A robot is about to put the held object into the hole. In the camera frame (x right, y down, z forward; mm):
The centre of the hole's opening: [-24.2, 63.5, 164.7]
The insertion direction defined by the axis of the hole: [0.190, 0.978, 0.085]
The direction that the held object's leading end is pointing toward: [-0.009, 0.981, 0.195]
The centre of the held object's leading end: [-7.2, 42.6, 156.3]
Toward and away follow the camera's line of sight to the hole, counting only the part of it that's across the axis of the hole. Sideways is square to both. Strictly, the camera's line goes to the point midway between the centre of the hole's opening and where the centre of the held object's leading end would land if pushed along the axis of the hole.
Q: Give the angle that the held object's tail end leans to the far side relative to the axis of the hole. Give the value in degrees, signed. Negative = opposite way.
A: -8

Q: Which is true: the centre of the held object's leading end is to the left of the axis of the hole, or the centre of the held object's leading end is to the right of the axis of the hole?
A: right

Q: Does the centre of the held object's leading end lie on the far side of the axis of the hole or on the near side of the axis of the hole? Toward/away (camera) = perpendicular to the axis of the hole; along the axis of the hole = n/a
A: near side

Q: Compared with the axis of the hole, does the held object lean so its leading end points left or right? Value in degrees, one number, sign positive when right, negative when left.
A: -10
